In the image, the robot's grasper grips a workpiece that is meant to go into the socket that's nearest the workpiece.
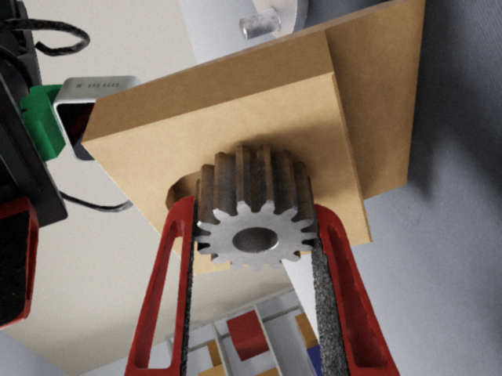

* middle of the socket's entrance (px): [220, 205]
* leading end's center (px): [253, 183]
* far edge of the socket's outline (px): [221, 236]
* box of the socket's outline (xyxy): [165, 168, 274, 236]
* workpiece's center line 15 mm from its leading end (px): [254, 215]
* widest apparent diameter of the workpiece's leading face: 112 px
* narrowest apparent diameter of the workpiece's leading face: 74 px
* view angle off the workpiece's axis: 49°
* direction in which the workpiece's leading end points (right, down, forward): [-0.03, -0.76, 0.65]
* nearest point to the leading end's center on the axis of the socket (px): [220, 210]
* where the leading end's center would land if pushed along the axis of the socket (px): [253, 178]
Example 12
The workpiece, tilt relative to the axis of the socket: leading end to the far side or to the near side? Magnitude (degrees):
0°
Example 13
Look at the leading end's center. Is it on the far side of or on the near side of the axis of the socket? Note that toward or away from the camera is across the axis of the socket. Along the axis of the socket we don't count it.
near side
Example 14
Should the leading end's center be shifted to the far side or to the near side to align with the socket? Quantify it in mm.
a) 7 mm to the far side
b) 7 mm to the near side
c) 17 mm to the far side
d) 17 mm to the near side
c
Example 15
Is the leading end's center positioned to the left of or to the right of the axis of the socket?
right
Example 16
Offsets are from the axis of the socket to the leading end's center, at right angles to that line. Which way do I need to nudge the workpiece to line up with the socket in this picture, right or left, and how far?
Left, 13 mm
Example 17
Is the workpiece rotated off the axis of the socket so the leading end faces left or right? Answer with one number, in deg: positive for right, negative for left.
-1
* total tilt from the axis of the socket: 1°
